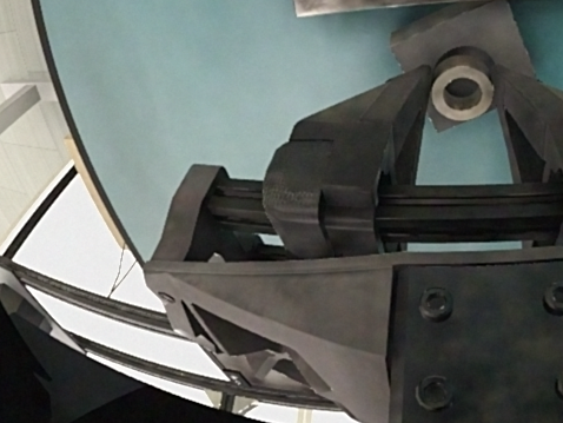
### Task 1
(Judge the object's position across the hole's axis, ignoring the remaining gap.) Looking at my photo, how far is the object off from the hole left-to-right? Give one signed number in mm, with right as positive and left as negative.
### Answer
-2.1 mm
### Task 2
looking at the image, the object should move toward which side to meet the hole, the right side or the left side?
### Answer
the right side
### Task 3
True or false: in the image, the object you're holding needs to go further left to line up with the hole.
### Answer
False
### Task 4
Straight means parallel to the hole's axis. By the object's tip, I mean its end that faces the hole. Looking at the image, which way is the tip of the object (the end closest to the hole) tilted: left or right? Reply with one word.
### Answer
right
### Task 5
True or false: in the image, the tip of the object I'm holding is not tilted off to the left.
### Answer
True
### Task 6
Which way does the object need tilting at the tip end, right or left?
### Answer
Left
